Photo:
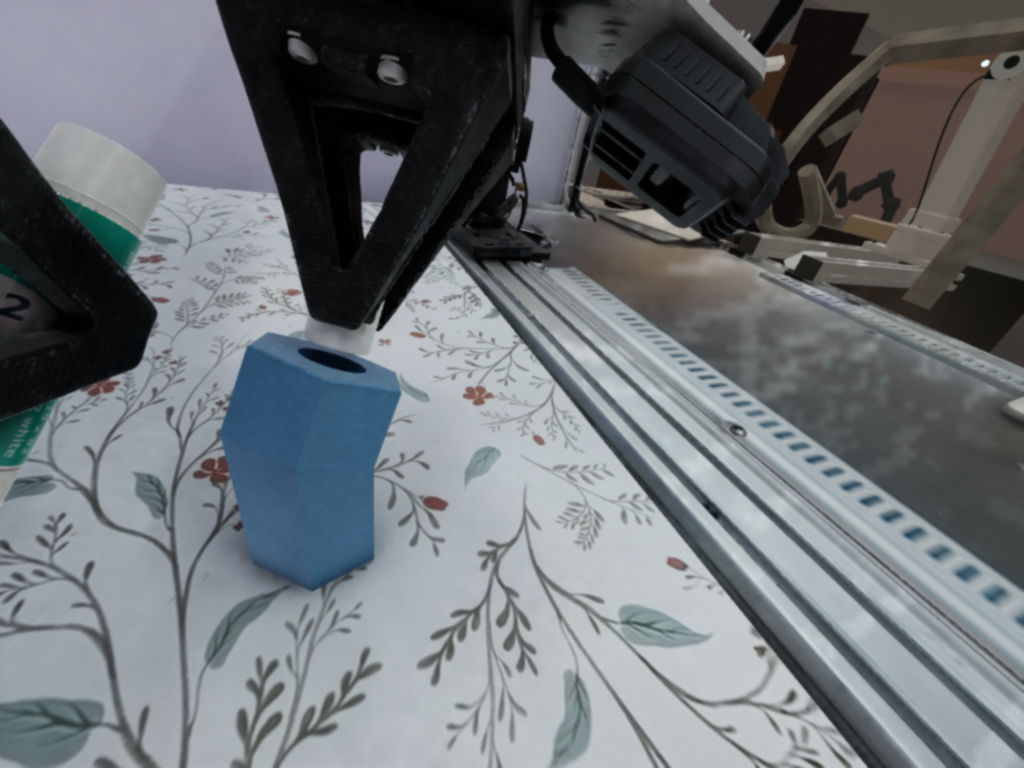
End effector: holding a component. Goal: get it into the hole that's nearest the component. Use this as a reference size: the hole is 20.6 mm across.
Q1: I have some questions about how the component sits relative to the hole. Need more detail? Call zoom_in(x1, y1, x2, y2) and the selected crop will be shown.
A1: zoom_in(290, 280, 440, 430)
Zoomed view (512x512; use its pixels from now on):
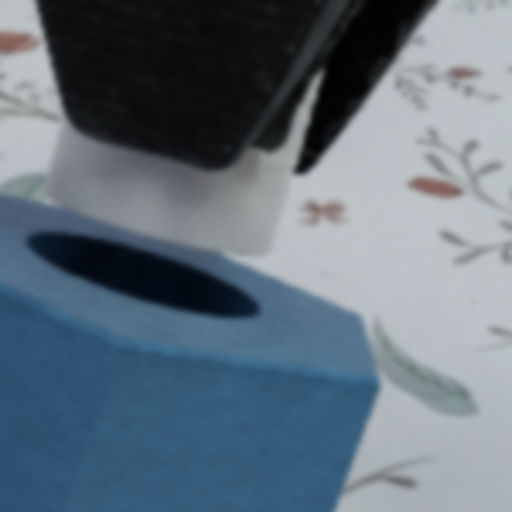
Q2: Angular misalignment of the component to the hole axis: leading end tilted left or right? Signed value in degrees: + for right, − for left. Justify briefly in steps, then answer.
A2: Leading end at [160, 222]
10 mm back along its center line: [189, 116]
If it were straight, that would be at [195, 118]
The difference has a component of 6.6 px left
At about 12.08 px/mm, that's 6.6 / 12.08 = 0.5 mm
Its back end leans asin(0.5 / 10) = 3° that way, so its leading end points right
Answer: 3
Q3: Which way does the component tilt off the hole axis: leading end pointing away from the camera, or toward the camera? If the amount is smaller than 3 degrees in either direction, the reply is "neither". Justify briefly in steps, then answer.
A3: If it were straight, the component would be seen about 80° from end-on
It's seen about 81° from end-on
Its back end leans 81 - 80 = 1° away from the camera, so its leading end points toward the camera
Answer: neither
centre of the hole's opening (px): [147, 274]
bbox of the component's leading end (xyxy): [42, 188, 271, 257]
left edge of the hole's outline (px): [26, 237]
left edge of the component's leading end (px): [43, 190]
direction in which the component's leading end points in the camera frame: [-0.31, 0.94, 0.12]
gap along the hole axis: 4.9 mm
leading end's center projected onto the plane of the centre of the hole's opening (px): [143, 273]
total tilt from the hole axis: 4 degrees
